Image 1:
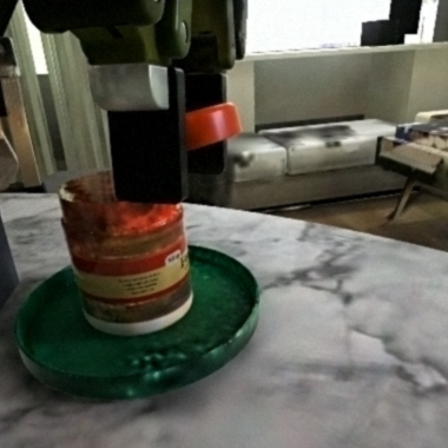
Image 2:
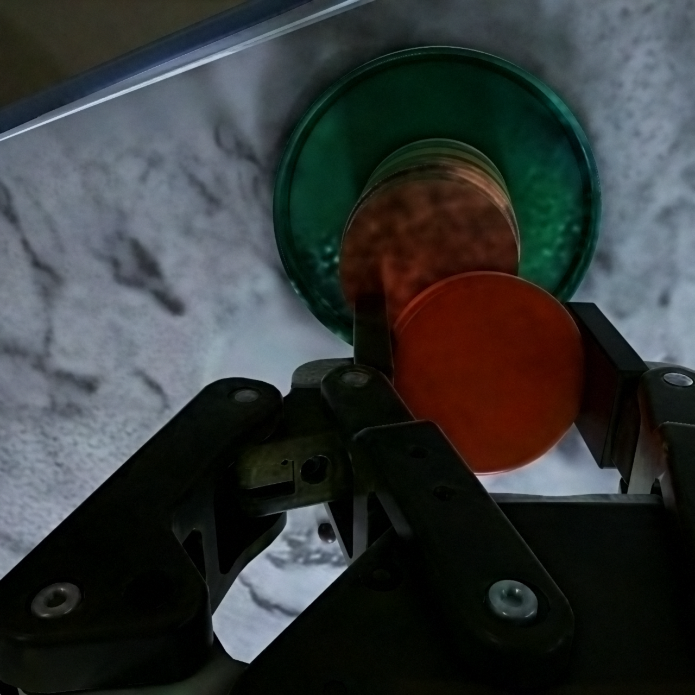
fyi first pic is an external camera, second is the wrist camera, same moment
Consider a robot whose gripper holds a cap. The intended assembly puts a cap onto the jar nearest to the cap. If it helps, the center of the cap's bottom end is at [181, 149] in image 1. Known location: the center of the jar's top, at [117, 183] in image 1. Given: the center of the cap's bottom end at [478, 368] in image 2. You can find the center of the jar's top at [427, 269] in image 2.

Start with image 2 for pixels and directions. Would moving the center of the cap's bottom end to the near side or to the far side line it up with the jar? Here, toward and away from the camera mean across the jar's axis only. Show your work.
Image 2: leading end at [478, 368], jar at [427, 269]
Image 1: leading end at [181, 149], jar at [117, 183]
Let g be the gap along the axis, d the offset away from image 2's camera, and s the offset to the right in image 2
s ≈ 9.6 mm
In image 2 it looks 21.9 mm out along the axis: 0.33 g + 0.94 d - 0.08 s = 21.9
In image 1 it looks 8.8 mm out along the axis: 0.96 g - 0.1 d + 0.26 s = 8.8
Solving: g = 8.8 mm, d = 21.0 mm
Answer: near side
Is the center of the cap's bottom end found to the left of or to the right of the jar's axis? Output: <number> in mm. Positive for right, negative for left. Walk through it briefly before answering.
Leading end at [478, 368], jar at [427, 269]
Gap along the axis ≈ 8.8 mm
Pushed straight on, it lands at [476, 351]
Its miss has a component of 42.7 px right
Scale that way ≈ 4.46 px/mm
Offset = 42.7 / 4.46 = 9.6 mm
Answer: 9.6
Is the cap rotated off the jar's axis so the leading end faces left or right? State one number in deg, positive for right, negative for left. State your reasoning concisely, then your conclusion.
Leading end at [478, 368]
10 mm back along its center line: [486, 379]
If it were straight, that would be at [481, 390]
The difference has a component of 6.0 px right
At about 4.89 px/mm, that's 6.0 / 4.89 = 1.2 mm
Its rear end leans asin(1.2 / 10) = 7° that way, so its leading end points left
Answer: -7
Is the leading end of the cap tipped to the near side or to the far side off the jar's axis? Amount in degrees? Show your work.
Leading end at [478, 368]
10 mm back along its center line: [486, 379]
If it were straight, that would be at [481, 390]
The difference has a component of 10.0 px to the near side
At about 4.24 px/mm, that's 10.0 / 4.24 = 2.4 mm
Its rear end leans asin(2.4 / 10) = 14° that way, so its leading end points to the far side
Answer: far side, 14 degrees
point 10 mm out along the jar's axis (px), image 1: [113, 154]
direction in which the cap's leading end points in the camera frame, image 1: [0.27, 0.93, 0.26]
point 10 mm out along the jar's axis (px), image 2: [427, 285]
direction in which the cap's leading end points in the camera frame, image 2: [0.01, -0.19, 0.98]
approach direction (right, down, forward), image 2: [0.10, -0.43, 0.90]
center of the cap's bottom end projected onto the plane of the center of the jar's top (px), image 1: [183, 174]
